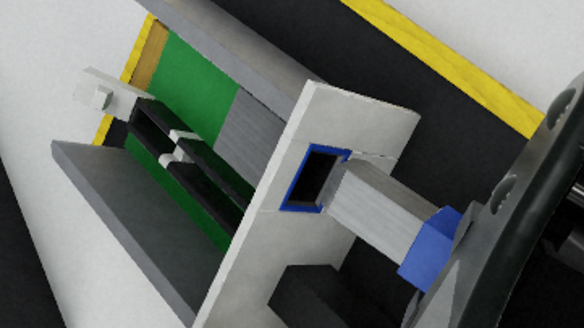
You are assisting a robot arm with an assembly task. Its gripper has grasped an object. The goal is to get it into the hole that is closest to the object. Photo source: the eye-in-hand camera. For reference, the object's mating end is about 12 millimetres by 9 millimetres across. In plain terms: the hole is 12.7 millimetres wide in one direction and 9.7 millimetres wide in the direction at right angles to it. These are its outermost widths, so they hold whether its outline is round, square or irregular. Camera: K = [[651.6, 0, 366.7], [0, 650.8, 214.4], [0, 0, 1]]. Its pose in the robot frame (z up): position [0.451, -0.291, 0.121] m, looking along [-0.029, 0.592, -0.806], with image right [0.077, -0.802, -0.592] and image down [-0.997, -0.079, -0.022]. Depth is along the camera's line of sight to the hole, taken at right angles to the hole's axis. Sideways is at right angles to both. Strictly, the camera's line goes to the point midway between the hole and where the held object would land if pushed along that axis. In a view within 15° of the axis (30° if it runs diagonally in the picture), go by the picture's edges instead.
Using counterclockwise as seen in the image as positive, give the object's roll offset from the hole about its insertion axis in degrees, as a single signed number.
12
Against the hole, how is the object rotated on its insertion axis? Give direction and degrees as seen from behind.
Anticlockwise 12°
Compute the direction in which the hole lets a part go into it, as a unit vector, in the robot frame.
[0.48, 0.88, -0.04]
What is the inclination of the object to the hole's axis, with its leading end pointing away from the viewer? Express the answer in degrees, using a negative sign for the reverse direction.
-17
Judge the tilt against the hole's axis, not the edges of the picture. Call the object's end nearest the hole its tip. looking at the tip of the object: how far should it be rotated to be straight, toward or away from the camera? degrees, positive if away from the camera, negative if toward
+17°
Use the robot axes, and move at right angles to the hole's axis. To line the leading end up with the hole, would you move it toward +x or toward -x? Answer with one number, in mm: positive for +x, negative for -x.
-2.4
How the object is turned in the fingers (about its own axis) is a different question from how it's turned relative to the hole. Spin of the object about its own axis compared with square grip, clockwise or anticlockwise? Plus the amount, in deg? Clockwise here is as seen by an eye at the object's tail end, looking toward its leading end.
Anticlockwise, 13°
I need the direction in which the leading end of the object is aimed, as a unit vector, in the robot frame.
[0.48, 0.83, 0.27]
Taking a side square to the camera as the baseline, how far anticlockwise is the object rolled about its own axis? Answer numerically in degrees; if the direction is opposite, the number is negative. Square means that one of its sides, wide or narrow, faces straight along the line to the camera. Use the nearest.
30
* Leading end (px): [336, 179]
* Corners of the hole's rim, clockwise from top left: [312, 151], [344, 157], [318, 207], [286, 205]
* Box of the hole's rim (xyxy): [286, 151, 344, 207]
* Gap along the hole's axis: 4.0 mm
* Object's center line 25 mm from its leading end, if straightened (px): [414, 244]
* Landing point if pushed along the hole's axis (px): [325, 170]
